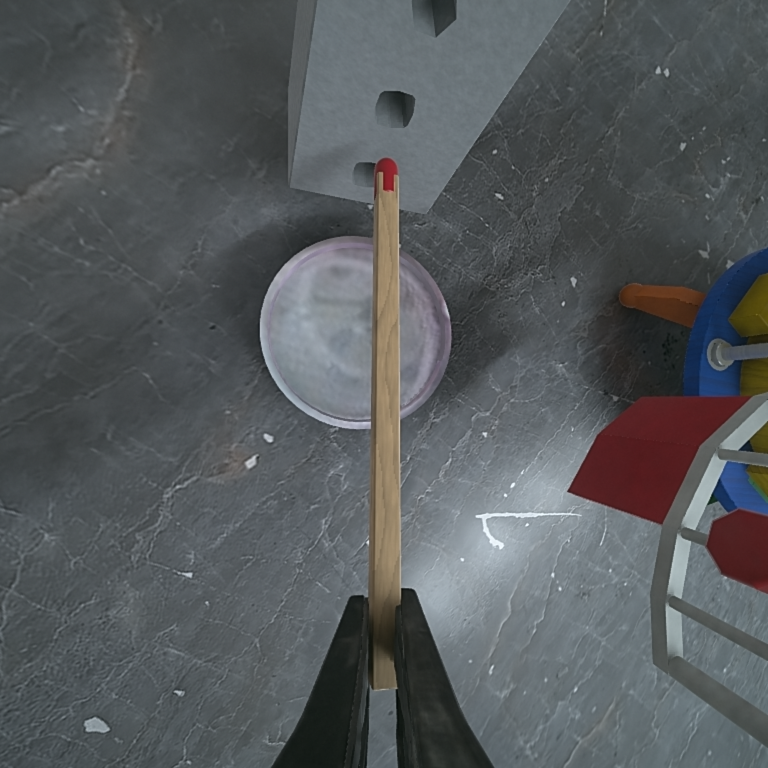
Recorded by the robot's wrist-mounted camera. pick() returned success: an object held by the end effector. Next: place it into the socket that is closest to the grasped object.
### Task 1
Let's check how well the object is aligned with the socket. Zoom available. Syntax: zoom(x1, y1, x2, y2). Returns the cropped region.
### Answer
zoom(250, 40, 490, 280)
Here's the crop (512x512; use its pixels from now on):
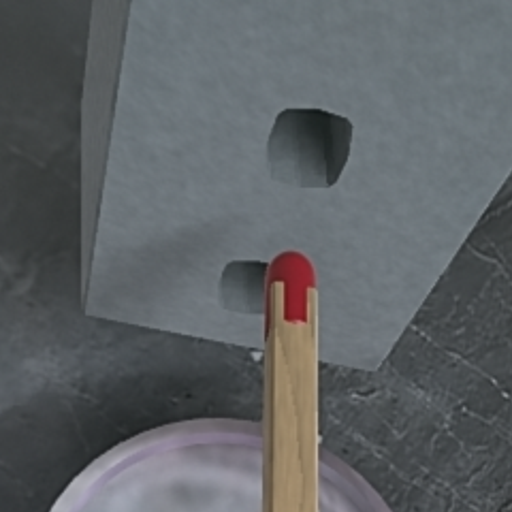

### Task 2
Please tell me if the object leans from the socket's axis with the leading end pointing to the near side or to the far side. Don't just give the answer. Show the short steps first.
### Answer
If it were straight, the object would be seen about 46° from end-on
It's seen about 44° from end-on
Its tail end leans 46 - 44 = 2° to the near side, so its leading end points to the far side
=> Far side

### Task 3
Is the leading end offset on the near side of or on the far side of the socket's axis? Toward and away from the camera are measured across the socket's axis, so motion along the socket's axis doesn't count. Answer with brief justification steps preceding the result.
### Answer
Leading end at (290, 259), socket at (308, 150)
Gap along the axis ≈ 18.1 mm
Pushed straight in, it lands at (283, 157)
Its miss has a component of 4.7 px to the far side
Scale that way ≈ 6.27 px/mm
Offset = 4.7 / 6.27 = 0.7 mm
=> Far side

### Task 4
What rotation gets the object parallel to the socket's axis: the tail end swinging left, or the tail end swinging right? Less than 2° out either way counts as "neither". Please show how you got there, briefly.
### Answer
Leading end at (290, 259)
30 mm back along its center line: (289, 441)
If it were straight, that would be at (303, 444)
The difference has a component of 13.5 px left
At about 7.42 px/mm, that's 13.5 / 7.42 = 1.8 mm
Its tail end leans asin(1.8 / 30) = 3° that way, so its leading end points right
=> Right

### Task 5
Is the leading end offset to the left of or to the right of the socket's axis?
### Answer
Left

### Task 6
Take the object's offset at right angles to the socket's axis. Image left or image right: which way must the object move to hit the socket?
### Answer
Image right
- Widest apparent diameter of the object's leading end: 40 px
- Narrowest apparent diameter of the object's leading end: 33 px
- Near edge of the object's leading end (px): (289, 242)
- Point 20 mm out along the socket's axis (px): (317, 263)
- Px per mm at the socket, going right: 6.8
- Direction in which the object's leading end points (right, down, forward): [0.01, -0.97, 0.26]
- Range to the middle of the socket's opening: 14.6 cm
